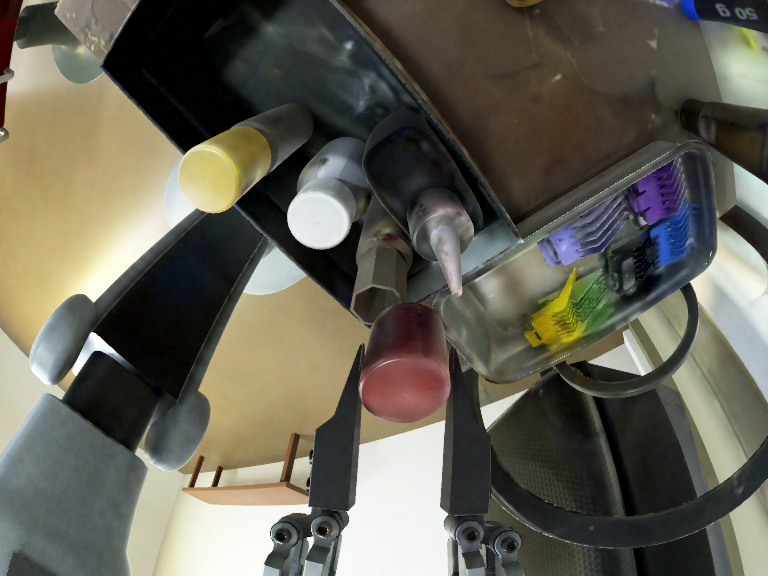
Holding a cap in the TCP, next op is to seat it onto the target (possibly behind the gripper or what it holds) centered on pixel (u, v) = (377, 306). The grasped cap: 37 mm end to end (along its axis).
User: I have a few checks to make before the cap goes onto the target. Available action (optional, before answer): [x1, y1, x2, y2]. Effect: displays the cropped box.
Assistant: [310, 240, 510, 440]
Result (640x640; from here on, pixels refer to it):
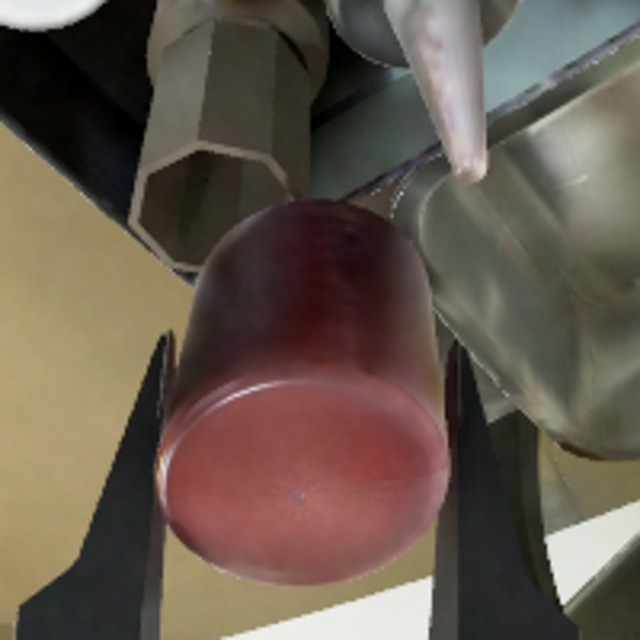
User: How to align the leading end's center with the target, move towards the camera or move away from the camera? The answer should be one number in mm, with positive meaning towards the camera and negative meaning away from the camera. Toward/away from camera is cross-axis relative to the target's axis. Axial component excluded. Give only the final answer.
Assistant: -0.6
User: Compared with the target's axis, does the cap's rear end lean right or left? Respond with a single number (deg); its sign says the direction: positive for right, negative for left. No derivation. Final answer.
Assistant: -1
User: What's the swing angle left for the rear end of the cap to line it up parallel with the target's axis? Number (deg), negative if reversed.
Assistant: -1
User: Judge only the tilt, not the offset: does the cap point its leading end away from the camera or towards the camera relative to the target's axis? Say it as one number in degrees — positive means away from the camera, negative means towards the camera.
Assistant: 13
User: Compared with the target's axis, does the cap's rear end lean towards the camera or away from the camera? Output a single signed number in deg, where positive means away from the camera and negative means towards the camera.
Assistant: -13
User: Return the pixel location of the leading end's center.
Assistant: (312, 304)
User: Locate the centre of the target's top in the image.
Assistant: (217, 213)
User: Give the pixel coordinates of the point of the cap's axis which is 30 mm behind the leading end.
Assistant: (311, 451)
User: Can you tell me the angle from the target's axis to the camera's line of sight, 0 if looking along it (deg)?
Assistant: 41 degrees
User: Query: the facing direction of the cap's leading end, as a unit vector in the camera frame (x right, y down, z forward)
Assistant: [0.06, -0.41, 0.91]
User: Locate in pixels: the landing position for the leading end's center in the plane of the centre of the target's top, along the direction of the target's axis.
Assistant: (312, 216)
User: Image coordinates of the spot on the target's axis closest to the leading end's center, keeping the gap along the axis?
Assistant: (207, 301)
